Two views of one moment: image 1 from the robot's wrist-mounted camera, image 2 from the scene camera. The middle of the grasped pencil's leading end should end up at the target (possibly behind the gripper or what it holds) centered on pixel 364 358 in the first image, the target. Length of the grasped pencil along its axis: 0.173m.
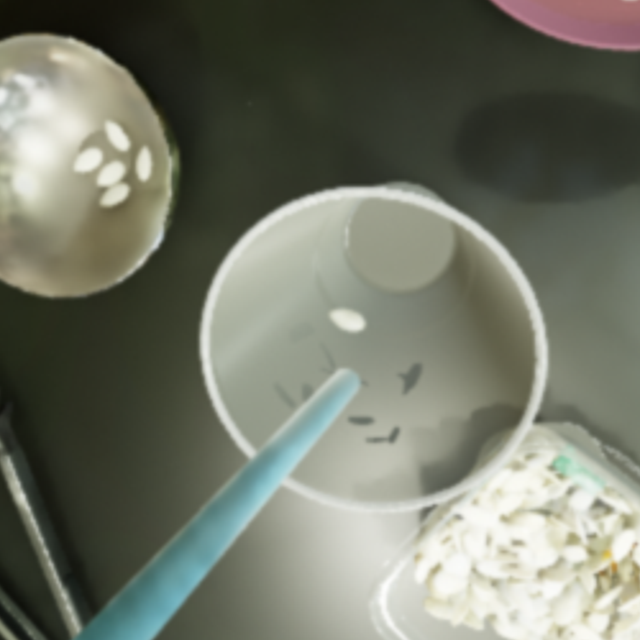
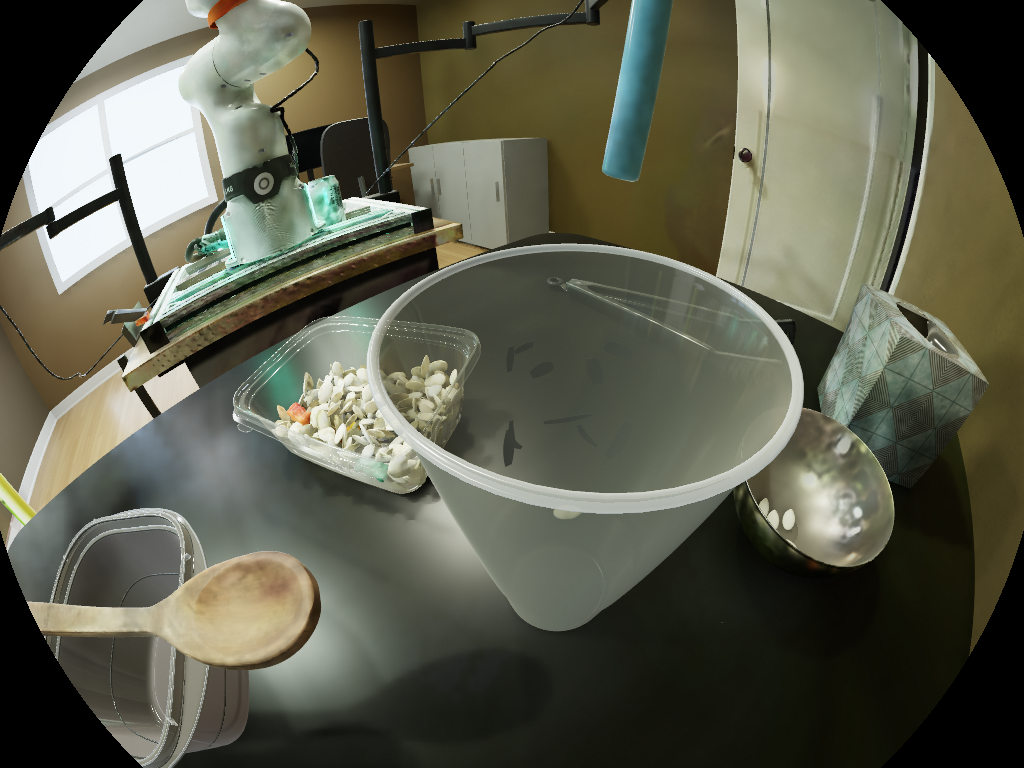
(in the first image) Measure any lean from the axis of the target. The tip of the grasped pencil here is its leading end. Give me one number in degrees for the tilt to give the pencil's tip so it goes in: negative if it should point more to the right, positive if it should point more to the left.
+9.5°

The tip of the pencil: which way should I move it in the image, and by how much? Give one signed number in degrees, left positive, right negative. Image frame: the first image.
9.5°

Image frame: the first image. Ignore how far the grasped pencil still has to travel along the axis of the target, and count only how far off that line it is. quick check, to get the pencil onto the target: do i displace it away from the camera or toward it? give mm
away from the camera, 5.0 mm

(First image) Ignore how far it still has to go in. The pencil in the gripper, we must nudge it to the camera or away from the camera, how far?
Away from the camera, 5.0 mm.

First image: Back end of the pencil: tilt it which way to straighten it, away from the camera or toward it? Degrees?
Away from the camera, 1.7°

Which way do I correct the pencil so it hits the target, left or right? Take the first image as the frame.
right

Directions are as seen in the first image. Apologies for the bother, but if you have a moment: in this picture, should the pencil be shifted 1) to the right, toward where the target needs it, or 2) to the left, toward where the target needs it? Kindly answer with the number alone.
1
